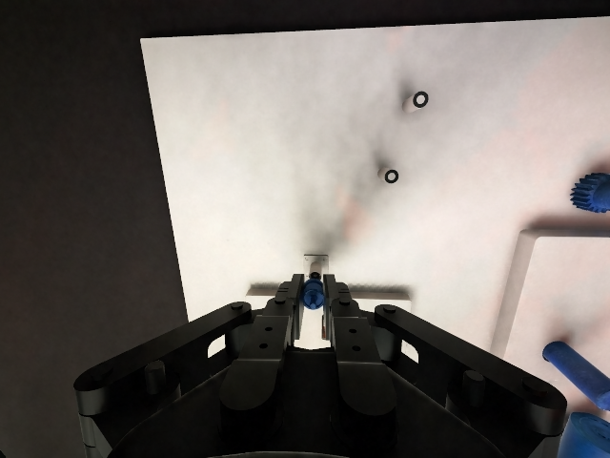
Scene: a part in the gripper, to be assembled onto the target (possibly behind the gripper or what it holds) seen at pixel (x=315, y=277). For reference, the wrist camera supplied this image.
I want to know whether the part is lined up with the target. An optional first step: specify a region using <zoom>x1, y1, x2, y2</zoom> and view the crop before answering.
<zoom>260, 230, 360, 330</zoom>
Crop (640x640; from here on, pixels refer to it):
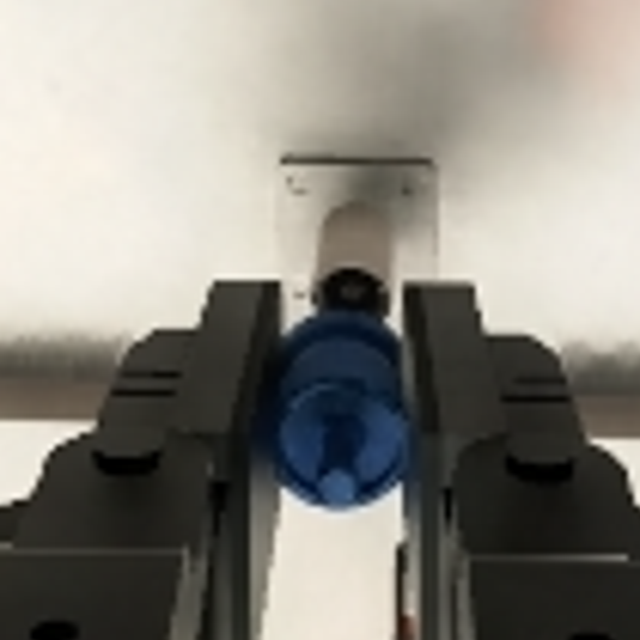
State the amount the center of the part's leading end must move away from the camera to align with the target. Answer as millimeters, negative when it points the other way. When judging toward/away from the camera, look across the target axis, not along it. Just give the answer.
-6.8
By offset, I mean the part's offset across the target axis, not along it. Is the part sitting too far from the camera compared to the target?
Yes
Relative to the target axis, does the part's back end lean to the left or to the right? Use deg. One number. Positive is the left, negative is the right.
-0.9
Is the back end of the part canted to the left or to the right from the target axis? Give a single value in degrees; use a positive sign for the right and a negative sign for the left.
0.9
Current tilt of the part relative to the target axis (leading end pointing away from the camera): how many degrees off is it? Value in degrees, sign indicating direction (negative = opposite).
4.0
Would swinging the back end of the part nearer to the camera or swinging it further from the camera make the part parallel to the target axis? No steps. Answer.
further
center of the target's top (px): (351, 301)
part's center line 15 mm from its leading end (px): (340, 444)
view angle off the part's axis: 26.2°
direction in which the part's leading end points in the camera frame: [0.05, -0.23, 0.97]
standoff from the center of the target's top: 1.7 mm
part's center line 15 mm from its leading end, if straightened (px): (337, 454)
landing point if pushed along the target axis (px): (343, 361)
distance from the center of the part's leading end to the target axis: 6.8 mm
